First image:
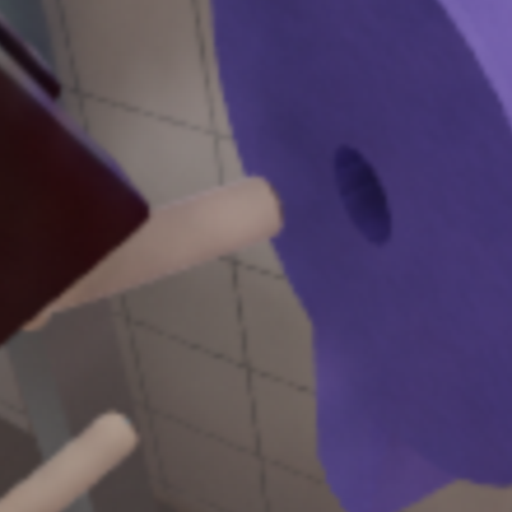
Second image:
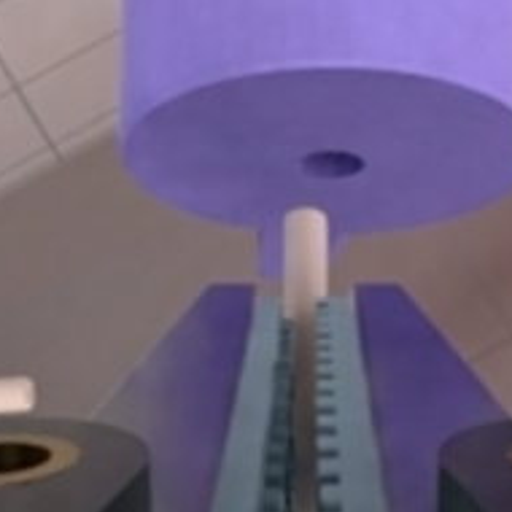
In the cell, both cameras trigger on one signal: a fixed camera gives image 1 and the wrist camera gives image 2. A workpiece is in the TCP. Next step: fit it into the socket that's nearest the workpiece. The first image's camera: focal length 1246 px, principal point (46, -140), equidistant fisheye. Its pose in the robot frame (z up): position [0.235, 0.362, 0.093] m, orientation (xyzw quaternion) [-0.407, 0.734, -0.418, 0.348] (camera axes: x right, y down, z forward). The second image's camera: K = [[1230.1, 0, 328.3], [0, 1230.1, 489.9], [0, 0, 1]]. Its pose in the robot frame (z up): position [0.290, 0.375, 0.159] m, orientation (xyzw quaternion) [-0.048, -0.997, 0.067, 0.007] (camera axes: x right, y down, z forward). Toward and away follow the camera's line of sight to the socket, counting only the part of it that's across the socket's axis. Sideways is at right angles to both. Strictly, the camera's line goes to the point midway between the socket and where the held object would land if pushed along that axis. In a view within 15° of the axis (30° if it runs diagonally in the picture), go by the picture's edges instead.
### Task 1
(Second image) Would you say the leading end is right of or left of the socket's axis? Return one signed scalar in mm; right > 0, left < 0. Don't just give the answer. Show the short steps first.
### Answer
Leading end at (305, 213), socket at (331, 165)
Gap along the axis ≈ 5.1 mm
Pushed straight in, it lands at (305, 165)
Its miss has a component of 25.9 px left
Scale that way ≈ 9.87 px/mm
Offset = 25.9 / 9.87 = 2.6 mm
Answer: -2.6

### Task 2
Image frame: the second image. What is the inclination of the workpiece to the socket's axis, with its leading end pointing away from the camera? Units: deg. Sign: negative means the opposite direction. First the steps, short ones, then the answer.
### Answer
Leading end at (305, 213)
30 mm back along its center line: (306, 505)
If it were straight, that would be at (306, 509)
The difference has a component of 3.2 px closer to the camera
At about 1.26 px/mm, that's 3.2 / 1.26 = 2.5 mm
Its tail end leans asin(2.5 / 30) = 5° that way, so its leading end points farther from the camera
Answer: 5

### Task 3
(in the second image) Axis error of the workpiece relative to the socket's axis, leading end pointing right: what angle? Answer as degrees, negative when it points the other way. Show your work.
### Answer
Leading end at (305, 213)
30 mm back along its center line: (306, 505)
If it were straight, that would be at (306, 509)
The difference has a component of 0.5 px right
At about 10.37 px/mm, that's 0.5 / 10.37 = 0.0 mm
Its tail end leans asin(0.0 / 30) = 0° that way
Answer: 0
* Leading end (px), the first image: (271, 203)
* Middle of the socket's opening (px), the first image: (361, 195)
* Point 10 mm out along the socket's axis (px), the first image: (222, 256)
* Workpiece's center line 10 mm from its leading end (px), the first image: (127, 252)
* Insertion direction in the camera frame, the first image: [0.92, -0.29, 0.25]
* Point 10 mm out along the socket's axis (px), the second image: (331, 260)
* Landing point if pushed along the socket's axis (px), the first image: (340, 173)

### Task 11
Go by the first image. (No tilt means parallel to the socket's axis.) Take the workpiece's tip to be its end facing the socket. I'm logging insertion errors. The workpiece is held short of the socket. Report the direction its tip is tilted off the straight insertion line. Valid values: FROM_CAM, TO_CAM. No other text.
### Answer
FROM_CAM

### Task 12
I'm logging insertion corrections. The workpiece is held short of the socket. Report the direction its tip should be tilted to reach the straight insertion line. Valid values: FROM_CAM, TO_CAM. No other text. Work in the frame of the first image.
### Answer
TO_CAM
